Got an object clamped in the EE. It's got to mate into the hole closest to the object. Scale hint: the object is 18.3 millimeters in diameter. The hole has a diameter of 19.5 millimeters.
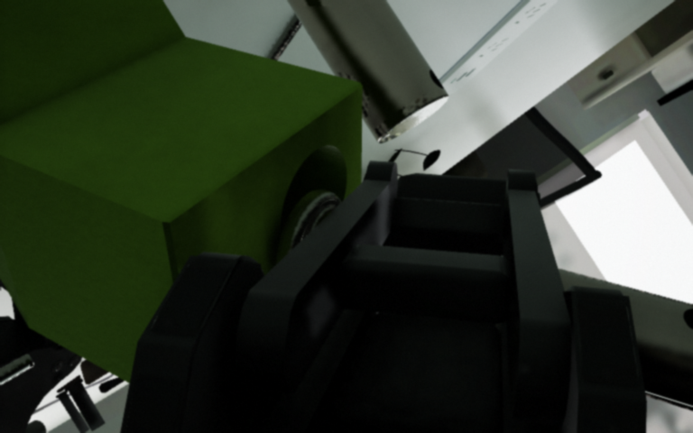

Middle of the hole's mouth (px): [315, 203]
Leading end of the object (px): [303, 243]
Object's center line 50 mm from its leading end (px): [622, 336]
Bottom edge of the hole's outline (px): [294, 258]
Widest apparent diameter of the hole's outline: 119 px
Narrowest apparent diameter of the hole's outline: 56 px
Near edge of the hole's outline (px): [287, 191]
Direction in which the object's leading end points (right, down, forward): [-0.89, -0.24, 0.38]
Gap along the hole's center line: 1.0 mm
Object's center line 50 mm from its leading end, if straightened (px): [612, 362]
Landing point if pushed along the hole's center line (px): [298, 241]

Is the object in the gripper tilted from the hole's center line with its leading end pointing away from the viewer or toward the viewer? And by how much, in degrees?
Toward, 3 degrees

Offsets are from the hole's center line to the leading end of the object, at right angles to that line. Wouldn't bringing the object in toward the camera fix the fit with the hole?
No

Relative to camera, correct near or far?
Far

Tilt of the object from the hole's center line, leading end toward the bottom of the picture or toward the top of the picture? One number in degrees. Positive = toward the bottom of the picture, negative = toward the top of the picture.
4

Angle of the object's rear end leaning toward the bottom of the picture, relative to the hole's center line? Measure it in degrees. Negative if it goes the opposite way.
-4

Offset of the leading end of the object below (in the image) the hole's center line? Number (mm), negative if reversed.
6.8

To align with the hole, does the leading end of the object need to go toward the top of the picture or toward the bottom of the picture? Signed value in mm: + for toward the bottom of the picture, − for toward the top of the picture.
-6.8
